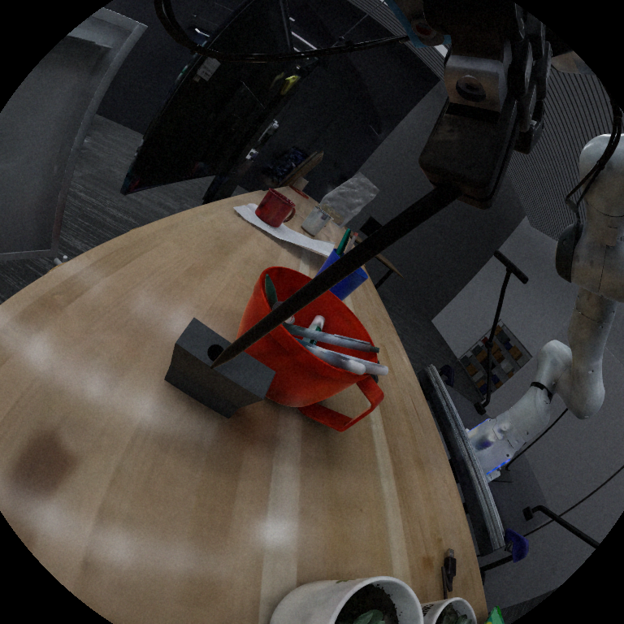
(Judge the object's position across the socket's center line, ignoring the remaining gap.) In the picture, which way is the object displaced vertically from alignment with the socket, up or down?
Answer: Down

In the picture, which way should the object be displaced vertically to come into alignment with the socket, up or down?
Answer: Up

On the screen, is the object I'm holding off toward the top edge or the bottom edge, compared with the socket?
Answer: bottom

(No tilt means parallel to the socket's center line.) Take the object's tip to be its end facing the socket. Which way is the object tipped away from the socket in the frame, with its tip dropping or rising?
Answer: dropping

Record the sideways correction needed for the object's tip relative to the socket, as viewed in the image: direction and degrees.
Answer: Right, 12°

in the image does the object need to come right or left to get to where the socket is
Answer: right

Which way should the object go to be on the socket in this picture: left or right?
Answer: right
